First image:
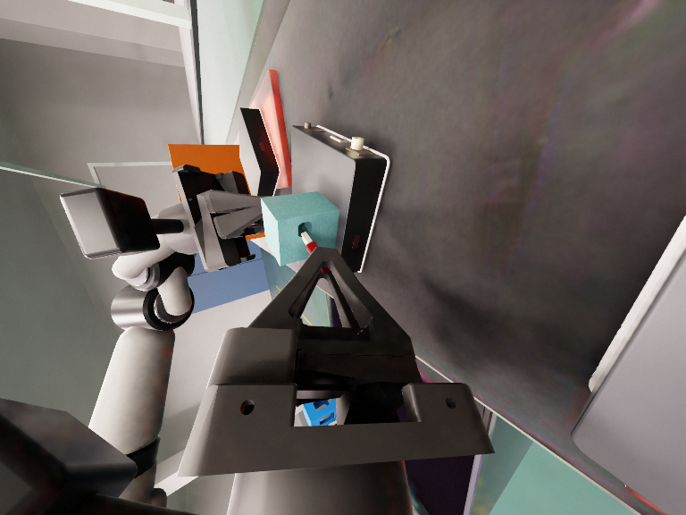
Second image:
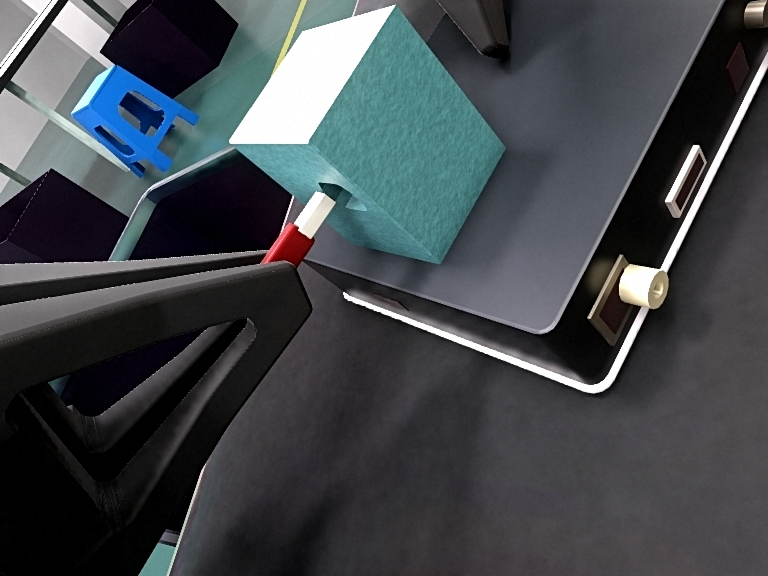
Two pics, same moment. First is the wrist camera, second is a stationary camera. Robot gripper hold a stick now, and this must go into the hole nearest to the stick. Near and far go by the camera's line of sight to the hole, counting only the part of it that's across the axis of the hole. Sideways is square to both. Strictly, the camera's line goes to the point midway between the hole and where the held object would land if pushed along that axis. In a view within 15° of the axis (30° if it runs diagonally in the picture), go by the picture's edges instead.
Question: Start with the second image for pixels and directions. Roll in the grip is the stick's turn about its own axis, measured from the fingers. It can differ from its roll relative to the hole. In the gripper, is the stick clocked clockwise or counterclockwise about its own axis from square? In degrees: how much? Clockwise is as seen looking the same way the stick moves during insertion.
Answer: Counterclockwise, 14°
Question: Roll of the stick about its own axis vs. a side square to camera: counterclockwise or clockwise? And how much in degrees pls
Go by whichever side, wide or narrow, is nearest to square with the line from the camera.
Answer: Clockwise, 15°
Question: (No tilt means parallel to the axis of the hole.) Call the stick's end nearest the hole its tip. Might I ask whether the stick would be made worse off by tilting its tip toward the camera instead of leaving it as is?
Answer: Yes
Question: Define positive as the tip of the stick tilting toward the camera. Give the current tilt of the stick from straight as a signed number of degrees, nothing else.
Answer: 10
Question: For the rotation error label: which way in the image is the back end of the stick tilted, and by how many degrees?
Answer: Left, 3°
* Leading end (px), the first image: (304, 235)
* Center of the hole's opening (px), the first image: (305, 229)
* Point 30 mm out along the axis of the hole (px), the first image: (325, 253)
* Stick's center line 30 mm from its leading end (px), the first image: (324, 265)
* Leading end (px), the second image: (326, 196)
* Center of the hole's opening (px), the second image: (342, 196)
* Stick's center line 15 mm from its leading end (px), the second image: (290, 248)
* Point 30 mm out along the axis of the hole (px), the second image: (274, 307)
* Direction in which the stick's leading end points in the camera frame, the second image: [0.56, -0.83, 0.02]
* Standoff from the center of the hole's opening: 1.2 mm
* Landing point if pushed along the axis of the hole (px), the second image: (328, 192)
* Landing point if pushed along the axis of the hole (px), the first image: (303, 235)
